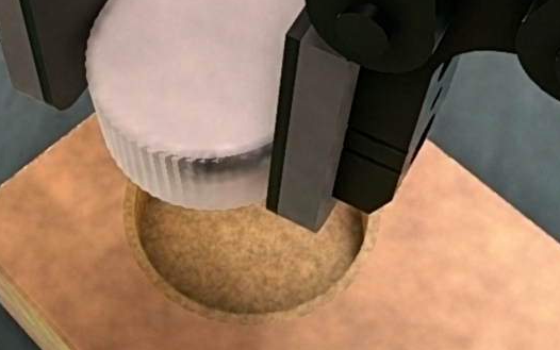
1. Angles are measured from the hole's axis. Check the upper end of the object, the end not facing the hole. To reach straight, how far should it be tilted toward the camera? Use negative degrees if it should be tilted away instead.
-3°
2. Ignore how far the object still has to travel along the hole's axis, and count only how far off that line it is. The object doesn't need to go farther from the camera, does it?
No, it doesn't.
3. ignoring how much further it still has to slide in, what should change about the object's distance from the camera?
make it closer
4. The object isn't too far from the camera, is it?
Yes, it is.
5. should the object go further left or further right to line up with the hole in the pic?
further right
